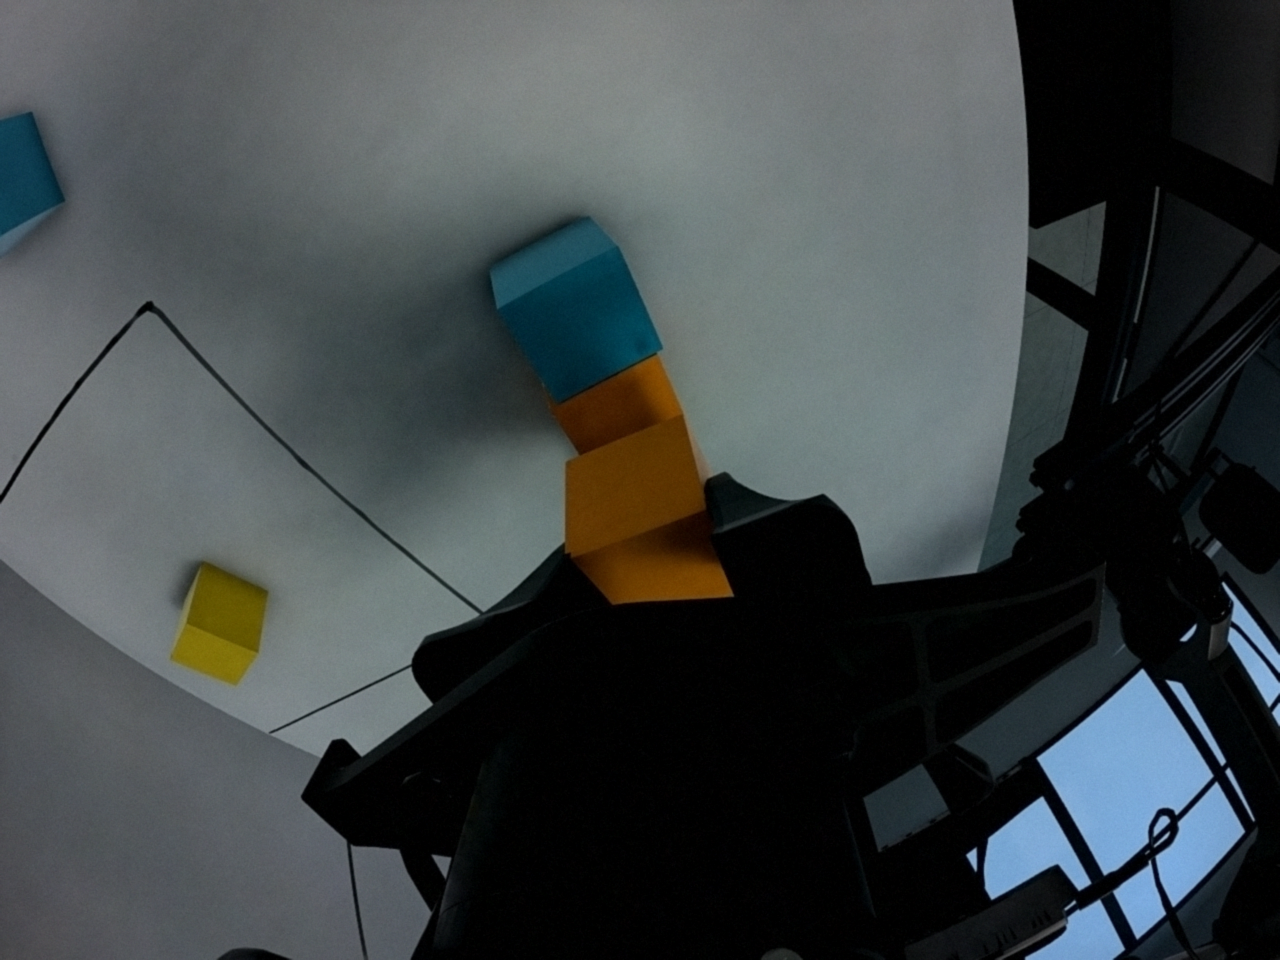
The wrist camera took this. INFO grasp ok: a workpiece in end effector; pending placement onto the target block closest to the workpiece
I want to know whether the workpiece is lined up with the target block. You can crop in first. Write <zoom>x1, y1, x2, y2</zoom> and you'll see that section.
<zoom>460, 310, 860, 710</zoom>
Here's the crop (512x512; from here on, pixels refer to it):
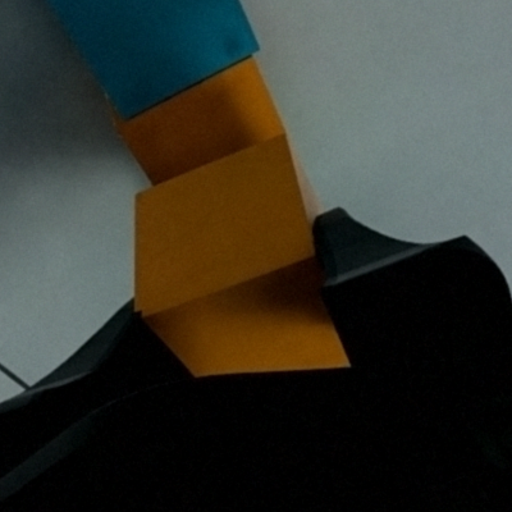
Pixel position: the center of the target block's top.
(212, 145)
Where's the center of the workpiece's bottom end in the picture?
(240, 217)
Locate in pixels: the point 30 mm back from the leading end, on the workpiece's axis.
(254, 307)
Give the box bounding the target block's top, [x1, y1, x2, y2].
[113, 54, 299, 224]
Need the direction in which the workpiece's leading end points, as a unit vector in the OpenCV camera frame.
[-0.09, -0.68, 0.73]
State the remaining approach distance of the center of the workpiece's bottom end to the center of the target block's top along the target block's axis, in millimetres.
23.6 mm
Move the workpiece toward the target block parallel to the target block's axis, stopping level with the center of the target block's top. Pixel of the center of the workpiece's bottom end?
(215, 163)
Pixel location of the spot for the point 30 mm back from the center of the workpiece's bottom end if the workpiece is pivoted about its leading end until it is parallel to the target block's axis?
(280, 300)
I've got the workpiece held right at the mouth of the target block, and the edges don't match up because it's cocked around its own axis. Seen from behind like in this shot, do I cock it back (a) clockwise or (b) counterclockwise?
a
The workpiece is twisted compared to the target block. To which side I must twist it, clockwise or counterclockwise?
Clockwise
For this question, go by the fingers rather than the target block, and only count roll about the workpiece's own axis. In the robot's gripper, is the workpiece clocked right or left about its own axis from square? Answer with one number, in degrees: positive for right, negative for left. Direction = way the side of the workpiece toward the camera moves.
-2.1
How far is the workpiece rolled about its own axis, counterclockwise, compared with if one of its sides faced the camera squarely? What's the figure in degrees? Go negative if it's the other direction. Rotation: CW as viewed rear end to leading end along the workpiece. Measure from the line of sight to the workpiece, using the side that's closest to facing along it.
17.1
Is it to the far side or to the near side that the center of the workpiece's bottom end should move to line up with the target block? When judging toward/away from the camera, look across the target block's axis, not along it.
near side
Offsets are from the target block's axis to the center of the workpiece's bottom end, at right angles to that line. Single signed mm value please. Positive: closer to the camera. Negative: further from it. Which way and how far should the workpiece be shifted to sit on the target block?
6.5
